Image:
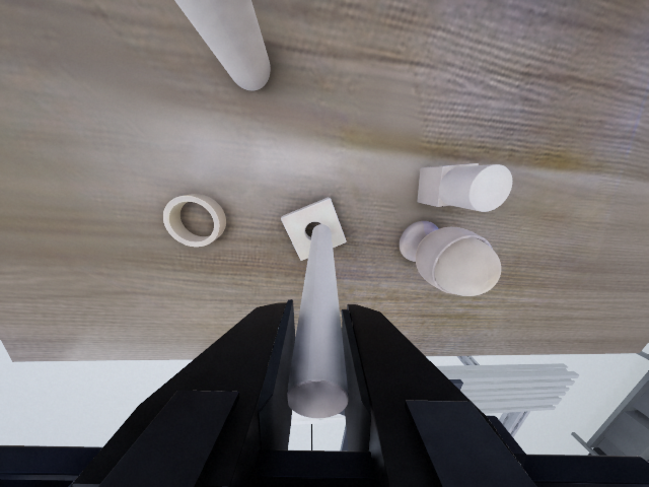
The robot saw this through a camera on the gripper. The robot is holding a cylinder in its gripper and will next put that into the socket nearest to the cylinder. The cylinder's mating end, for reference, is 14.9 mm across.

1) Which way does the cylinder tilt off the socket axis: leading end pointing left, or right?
Right
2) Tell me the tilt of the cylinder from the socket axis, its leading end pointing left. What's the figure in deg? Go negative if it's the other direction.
-7
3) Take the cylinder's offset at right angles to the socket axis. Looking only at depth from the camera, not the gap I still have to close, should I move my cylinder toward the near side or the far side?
Toward the far side.
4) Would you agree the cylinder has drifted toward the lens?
Yes
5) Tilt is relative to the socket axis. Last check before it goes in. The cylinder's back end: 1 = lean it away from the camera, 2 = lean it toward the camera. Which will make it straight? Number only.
2
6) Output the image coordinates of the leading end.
(321, 233)
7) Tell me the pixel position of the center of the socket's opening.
(314, 231)
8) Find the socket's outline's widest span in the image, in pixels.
20 px
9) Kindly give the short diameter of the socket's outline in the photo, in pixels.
19 px
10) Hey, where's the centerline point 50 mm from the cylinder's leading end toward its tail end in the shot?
(319, 264)
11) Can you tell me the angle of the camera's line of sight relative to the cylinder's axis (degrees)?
20°
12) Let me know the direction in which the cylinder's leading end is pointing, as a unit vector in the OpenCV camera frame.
[0.01, -0.39, 0.92]
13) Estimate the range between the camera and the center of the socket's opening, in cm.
17.2 cm
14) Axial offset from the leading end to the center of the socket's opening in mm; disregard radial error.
Hard to tell at this size: about 10 to 28 mm. A closer look would settle it.
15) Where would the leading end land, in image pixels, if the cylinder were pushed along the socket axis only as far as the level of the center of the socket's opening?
(319, 227)
